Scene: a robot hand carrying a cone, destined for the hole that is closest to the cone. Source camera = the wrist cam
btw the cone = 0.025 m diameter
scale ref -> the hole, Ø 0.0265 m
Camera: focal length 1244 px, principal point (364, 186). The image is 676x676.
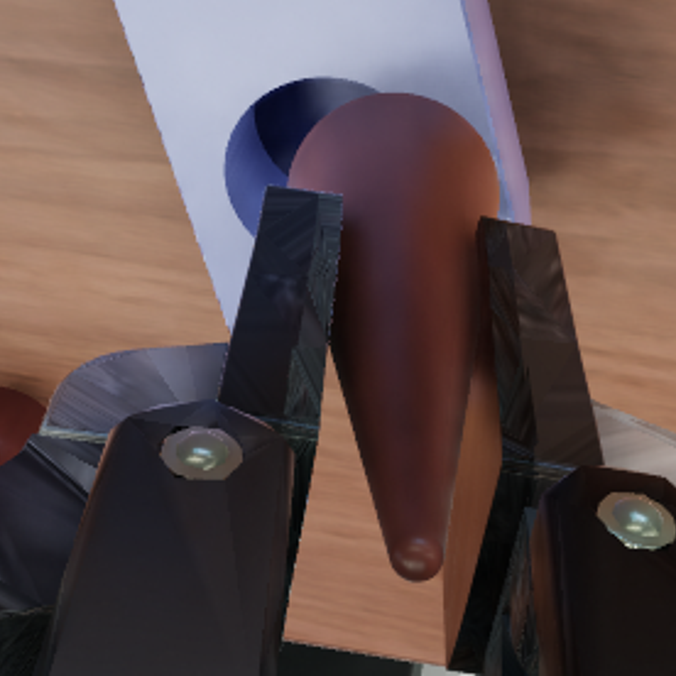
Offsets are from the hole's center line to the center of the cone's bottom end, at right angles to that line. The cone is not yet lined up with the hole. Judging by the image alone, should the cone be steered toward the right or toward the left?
Toward the left
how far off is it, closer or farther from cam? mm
closer, 3.5 mm
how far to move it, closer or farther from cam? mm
farther, 3.5 mm
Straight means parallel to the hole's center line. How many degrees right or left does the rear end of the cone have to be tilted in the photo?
3° left.
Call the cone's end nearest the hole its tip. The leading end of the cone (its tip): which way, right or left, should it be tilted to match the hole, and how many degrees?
Right, 3°
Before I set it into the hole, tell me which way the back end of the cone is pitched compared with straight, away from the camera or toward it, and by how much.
Toward the camera by 10°
